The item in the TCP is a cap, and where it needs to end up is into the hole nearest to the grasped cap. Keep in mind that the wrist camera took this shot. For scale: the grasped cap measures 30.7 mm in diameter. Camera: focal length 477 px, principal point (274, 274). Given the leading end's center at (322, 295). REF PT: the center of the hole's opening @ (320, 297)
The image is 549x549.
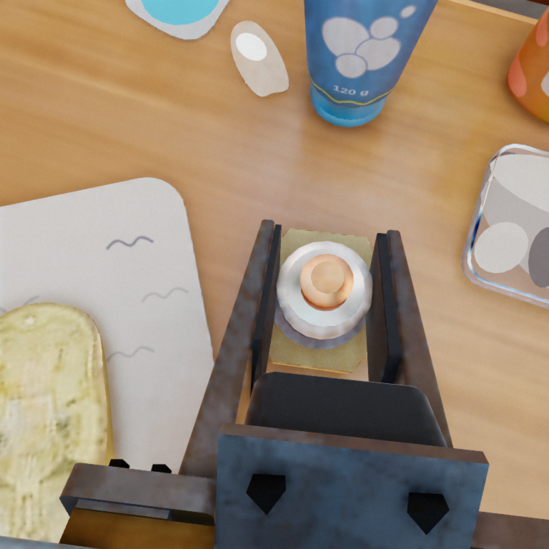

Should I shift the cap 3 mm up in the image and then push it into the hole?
Yes. It's already straight, so go ahead.
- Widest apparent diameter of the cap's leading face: 88 px
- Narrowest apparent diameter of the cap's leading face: 85 px
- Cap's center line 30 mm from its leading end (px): (326, 281)
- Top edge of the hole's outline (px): (319, 257)
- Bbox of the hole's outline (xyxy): [279, 258, 361, 338]
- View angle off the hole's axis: 9.5°
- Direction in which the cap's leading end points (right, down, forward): [0.06, 0.19, 0.98]
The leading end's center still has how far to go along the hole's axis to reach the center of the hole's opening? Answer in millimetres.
Unclear from nearly end-on: roughly 12 to 33 mm. A look from the side would help.
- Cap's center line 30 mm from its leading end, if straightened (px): (329, 279)
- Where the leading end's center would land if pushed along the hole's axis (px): (318, 304)
